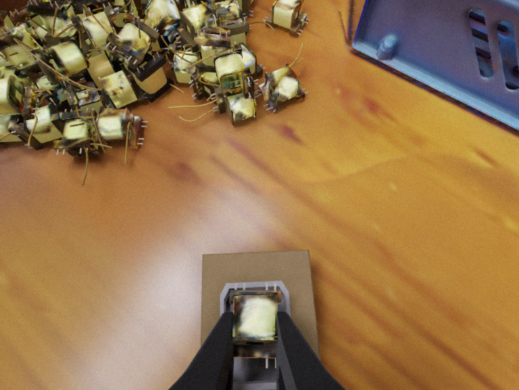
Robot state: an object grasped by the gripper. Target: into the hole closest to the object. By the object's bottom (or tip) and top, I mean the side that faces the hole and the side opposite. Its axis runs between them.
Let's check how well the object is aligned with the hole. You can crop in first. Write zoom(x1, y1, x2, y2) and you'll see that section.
zoom(180, 220, 350, 390)
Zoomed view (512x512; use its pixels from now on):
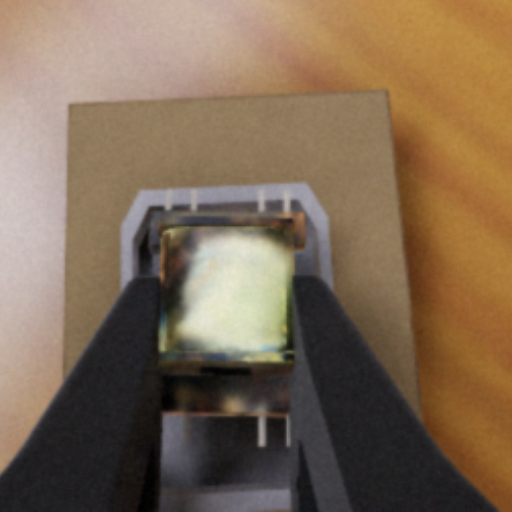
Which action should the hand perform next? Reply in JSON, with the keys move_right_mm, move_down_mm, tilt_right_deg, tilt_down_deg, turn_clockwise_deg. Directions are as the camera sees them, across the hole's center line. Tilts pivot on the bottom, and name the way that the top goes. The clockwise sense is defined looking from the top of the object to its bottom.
{"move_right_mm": 0.3, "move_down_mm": 2.4, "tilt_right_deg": 0, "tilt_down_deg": 7, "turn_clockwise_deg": -3}
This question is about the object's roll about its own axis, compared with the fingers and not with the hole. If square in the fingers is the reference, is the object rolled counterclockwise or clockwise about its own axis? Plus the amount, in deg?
clockwise, 1°
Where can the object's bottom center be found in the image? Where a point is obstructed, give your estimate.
(226, 313)
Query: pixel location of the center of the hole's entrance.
(229, 339)
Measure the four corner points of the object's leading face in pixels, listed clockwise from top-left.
(153, 193), (302, 195), (308, 447), (140, 446)
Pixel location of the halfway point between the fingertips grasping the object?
(225, 322)
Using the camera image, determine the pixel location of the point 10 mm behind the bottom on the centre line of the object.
(226, 295)
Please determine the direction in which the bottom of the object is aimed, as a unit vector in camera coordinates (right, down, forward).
[-0.01, 0.51, 0.86]
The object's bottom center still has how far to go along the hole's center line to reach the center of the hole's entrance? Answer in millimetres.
Hard to tell when looking along the axis: probably 1 to 15 mm. A side view would settle it.
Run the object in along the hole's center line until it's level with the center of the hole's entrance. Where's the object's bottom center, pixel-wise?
(226, 317)
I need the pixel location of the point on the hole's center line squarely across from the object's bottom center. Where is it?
(229, 337)
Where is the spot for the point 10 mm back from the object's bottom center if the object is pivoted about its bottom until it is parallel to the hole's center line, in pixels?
(225, 307)
